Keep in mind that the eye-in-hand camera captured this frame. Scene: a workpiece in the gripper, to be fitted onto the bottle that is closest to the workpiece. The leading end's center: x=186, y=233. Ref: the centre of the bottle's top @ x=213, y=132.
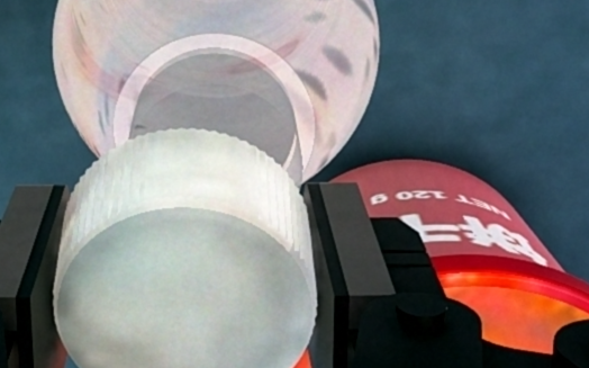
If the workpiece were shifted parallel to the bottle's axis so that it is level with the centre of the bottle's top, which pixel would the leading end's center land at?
x=191, y=148
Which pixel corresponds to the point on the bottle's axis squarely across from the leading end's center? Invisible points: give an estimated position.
x=212, y=215
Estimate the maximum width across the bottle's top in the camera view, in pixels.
204 px
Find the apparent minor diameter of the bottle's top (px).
191 px
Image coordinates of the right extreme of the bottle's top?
x=316, y=137
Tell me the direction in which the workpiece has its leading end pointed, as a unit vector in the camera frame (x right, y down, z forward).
[0.03, -0.45, 0.89]
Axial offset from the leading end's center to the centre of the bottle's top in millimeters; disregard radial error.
34.1 mm
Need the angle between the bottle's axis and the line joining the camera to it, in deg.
19 deg
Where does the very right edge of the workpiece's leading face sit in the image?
x=309, y=238
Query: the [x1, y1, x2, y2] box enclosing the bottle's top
[113, 35, 315, 226]
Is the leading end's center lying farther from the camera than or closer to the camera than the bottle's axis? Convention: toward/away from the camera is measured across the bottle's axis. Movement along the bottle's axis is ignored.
farther
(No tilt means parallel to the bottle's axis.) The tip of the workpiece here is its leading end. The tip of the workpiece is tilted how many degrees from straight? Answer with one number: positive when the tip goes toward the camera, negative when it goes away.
+11°
